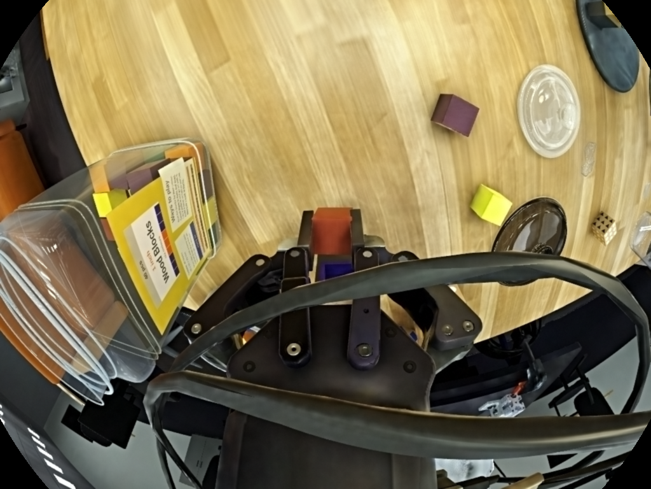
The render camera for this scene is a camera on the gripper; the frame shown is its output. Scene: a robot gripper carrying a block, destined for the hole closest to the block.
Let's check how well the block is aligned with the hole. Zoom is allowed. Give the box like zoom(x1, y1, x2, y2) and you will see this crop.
zoom(300, 180, 420, 300)
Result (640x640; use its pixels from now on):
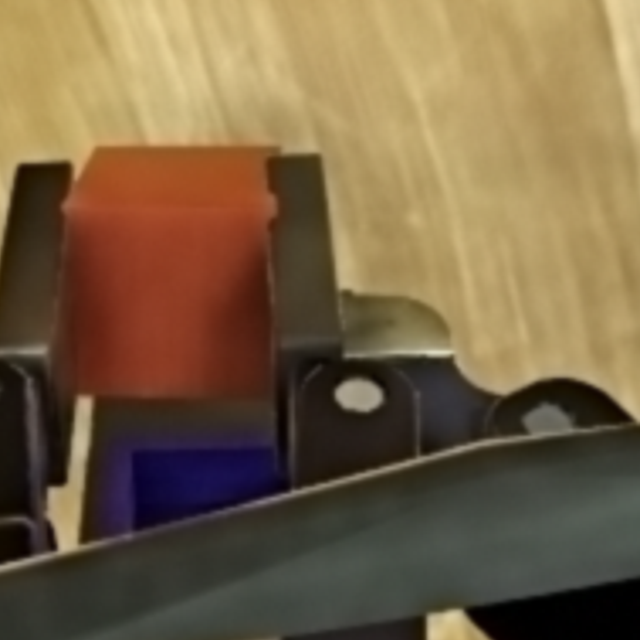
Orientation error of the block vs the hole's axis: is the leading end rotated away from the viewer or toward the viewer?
toward
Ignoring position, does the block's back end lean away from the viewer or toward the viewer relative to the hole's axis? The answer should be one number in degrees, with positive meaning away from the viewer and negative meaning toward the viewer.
8
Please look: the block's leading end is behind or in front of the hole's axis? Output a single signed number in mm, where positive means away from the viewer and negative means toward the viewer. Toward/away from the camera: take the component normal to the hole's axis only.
0.8
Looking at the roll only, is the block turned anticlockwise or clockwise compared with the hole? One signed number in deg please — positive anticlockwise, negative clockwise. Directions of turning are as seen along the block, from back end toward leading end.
-5
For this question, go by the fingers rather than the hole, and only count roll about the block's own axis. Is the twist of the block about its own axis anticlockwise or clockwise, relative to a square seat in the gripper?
clockwise
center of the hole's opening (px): (231, 511)
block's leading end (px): (184, 356)
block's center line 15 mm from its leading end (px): (180, 249)
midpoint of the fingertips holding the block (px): (172, 229)
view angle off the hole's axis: 50°
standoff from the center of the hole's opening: 26.1 mm
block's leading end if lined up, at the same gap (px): (228, 358)
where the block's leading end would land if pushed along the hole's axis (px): (190, 509)
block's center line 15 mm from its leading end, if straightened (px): (179, 256)
